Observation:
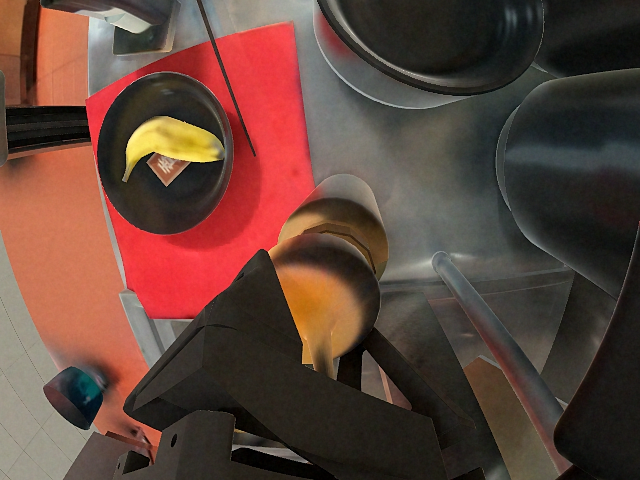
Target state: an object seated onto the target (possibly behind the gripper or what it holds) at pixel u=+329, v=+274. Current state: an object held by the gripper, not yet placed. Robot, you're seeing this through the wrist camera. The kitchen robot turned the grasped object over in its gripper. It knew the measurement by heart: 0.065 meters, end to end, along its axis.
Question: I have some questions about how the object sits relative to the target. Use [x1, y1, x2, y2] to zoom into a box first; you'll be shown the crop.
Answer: [150, 110, 430, 390]
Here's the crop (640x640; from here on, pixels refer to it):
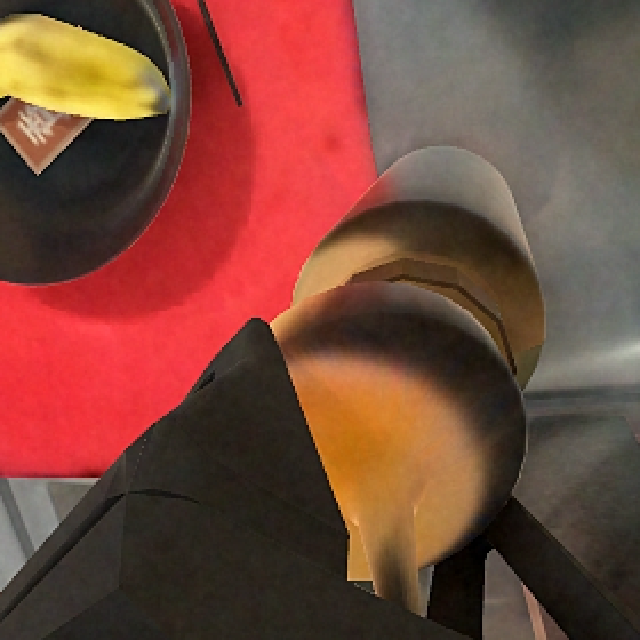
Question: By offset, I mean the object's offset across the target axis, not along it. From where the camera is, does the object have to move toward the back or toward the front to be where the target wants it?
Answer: back
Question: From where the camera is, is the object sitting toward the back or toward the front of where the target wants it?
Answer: front
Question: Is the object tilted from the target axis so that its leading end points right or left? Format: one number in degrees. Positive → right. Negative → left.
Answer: -12
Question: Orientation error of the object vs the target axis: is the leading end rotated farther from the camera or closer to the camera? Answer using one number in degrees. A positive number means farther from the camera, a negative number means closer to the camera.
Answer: -1
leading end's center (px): (371, 420)
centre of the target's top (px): (410, 376)
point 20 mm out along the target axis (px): (409, 413)
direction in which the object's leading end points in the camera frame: [-0.17, -0.36, 0.92]
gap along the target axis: 36.1 mm
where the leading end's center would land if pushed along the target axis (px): (380, 351)
